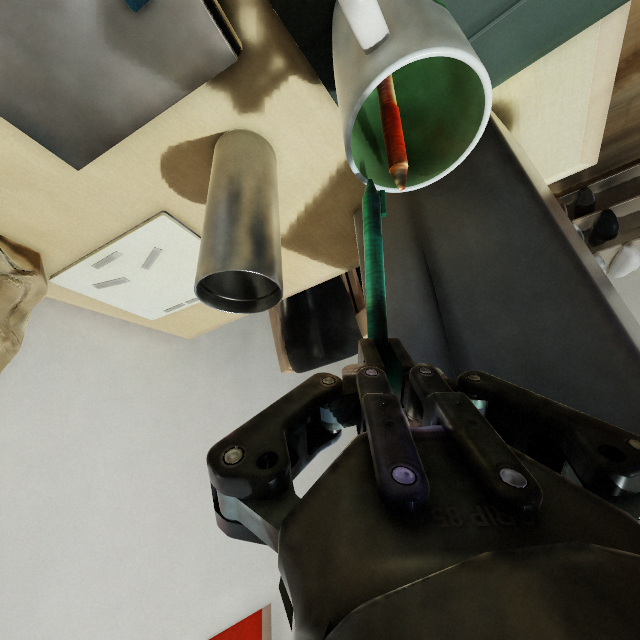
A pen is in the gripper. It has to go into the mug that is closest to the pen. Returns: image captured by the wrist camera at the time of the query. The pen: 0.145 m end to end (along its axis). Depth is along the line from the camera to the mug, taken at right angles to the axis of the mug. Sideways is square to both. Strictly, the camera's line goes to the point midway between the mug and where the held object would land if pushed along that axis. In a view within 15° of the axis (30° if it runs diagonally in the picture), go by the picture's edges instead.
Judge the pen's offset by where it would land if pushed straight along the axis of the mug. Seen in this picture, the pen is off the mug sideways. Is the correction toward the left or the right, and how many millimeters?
Toward the right, 32.6 mm
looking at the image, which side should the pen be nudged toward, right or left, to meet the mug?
right
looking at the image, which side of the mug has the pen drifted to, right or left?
left
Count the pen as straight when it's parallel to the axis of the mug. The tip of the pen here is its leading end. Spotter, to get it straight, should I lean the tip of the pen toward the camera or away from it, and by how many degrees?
Away from the camera, 8.3°
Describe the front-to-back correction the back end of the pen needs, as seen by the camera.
Leaning toward the camera
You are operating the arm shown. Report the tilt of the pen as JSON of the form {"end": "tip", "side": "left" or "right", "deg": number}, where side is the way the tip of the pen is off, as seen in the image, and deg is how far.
{"end": "tip", "side": "right", "deg": 8.5}
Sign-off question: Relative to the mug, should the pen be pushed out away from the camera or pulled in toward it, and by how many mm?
In toward the camera, 12.3 mm
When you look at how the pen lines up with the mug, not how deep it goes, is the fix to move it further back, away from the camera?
No
